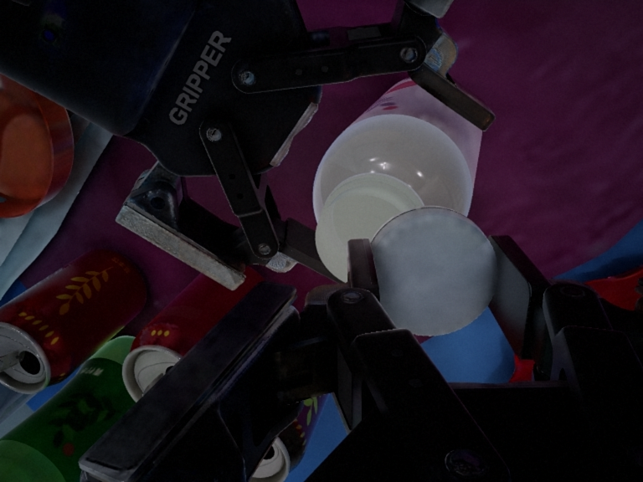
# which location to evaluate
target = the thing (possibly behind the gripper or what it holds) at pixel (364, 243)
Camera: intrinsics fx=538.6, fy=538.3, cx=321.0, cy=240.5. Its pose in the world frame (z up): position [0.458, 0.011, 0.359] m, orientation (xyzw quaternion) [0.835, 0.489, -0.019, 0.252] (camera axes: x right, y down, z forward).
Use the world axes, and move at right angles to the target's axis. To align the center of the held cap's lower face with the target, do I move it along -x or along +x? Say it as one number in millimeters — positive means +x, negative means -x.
-13
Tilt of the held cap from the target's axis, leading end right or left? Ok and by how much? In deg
11.2° left
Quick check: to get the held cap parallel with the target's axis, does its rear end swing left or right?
left
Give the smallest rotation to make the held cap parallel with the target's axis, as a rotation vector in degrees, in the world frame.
[16, -1, 0]
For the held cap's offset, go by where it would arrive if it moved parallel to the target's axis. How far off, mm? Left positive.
-22 mm
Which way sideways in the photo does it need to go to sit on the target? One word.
left
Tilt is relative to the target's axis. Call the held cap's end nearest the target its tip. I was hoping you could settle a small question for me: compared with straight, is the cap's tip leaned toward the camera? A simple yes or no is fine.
No
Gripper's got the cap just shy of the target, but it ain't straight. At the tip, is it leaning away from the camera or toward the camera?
Away
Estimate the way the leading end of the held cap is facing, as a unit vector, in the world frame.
[-0.02, -0.27, -0.96]
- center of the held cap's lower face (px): (426, 265)
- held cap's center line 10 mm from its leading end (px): (431, 276)
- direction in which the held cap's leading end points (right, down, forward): [0.04, -0.30, 0.95]
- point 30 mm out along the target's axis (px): (343, 284)
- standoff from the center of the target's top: 9 mm
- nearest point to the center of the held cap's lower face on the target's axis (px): (358, 254)
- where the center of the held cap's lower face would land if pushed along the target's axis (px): (429, 253)
